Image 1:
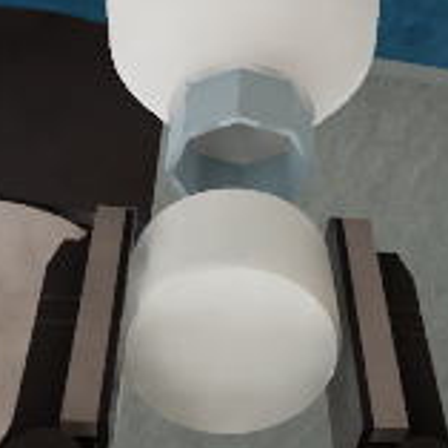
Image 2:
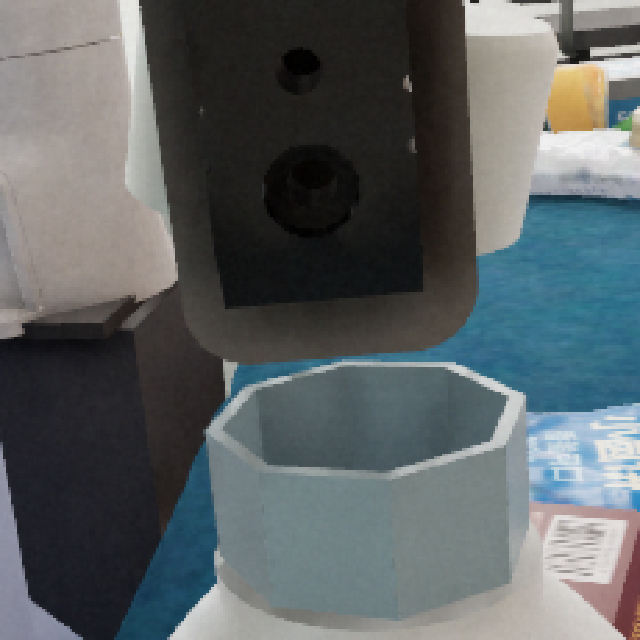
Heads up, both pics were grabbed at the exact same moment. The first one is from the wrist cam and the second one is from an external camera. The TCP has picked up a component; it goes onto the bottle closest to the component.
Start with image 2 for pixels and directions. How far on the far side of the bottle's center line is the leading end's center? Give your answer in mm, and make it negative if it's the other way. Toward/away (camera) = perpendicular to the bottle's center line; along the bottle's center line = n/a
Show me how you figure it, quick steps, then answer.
Image 2: leading end at (320, 199), bottle at (364, 413)
Image 1: leading end at (230, 272), bottle at (241, 171)
Let g be the gap along the axis, d the offset away from image 2's camera, and s the offset to the right in image 2
s ≈ -2.5 mm
In image 2 it looks 19.9 mm out along the axis: 0.92 g + 0.38 d = 19.9
In image 1 it looks -1.7 mm across the axis (right is positive): -1.0 d + 0.05 s = -1.7
Solving: g = 21.0 mm, d = 1.6 mm
Answer: 1.6
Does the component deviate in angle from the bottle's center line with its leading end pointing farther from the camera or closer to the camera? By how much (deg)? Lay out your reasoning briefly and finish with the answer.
If it were straight, the component would be seen about 77° from end-on
It's seen about 76° from end-on
Its rear end leans 77 - 76 = 1° closer to the camera, so its leading end points farther from the camera
Answer: farther, 1°
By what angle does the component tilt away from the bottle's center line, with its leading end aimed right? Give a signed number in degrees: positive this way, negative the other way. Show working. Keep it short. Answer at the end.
Leading end at (320, 199)
10 mm back along its center line: (337, 89)
If it were straight, that would be at (310, 89)
The difference has a component of 26.1 px right
At about 11.42 px/mm, that's 26.1 / 11.42 = 2.3 mm
Its rear end leans asin(2.3 / 10) = 13° that way, so its leading end points left
Answer: -13
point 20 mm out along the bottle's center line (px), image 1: (240, 259)
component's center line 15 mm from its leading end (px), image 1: (231, 340)
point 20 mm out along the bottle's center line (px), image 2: (349, 210)
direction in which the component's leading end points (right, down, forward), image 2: [-0.09, 0.92, 0.39]
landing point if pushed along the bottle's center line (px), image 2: (337, 409)
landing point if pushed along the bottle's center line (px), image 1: (232, 179)
